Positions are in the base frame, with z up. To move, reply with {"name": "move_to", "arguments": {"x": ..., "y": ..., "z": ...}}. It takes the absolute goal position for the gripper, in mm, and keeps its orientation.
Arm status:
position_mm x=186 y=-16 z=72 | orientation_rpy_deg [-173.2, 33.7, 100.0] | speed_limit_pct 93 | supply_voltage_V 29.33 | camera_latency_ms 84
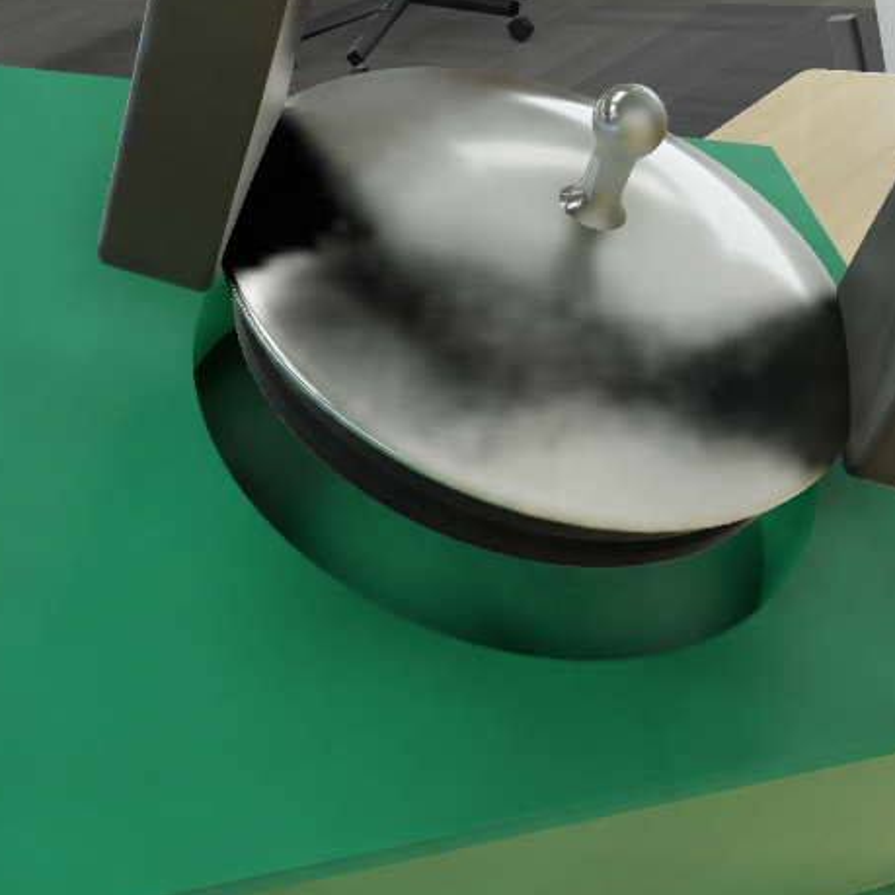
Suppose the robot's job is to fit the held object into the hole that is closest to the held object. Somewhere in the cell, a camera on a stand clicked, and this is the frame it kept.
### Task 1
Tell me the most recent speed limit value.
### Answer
93%
